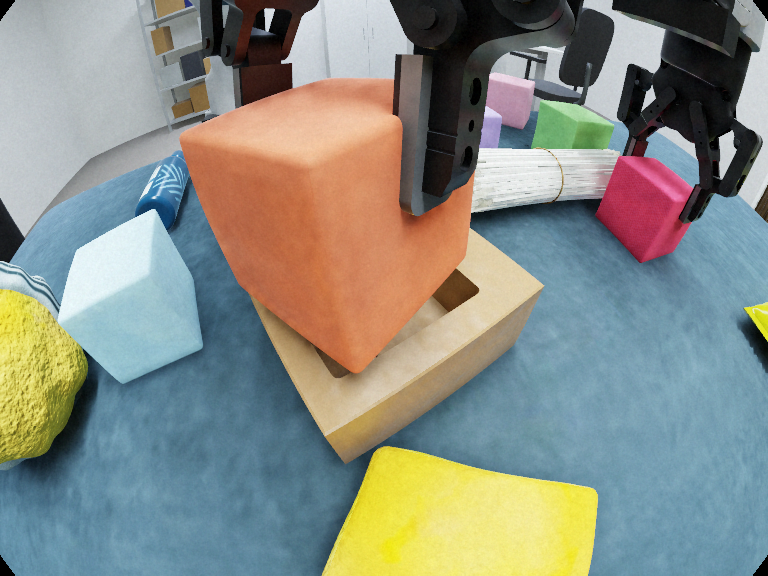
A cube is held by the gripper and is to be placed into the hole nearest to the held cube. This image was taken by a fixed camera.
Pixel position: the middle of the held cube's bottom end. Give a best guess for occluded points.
[350, 271]

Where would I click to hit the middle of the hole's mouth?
[366, 276]

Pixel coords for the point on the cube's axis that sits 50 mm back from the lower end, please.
[331, 157]

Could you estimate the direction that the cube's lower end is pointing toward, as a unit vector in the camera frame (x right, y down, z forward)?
[0.06, 0.70, 0.72]

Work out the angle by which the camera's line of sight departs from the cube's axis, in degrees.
48.0°

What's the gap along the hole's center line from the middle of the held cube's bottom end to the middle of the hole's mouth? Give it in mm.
11.1 mm

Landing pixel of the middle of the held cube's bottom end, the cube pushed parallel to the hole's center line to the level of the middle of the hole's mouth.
[353, 289]

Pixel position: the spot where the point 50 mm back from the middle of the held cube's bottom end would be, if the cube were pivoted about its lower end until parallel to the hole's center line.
[335, 160]

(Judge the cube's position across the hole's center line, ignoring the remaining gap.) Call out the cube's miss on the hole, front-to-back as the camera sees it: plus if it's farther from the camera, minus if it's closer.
-6.9 mm

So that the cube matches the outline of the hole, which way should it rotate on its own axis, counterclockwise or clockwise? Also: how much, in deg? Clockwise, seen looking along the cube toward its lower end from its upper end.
Clockwise, 17.3°

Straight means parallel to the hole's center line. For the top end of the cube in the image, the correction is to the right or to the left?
right

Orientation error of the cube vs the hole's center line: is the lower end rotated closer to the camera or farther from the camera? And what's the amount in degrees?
Closer, 2.9°

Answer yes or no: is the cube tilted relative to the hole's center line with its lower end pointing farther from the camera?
No
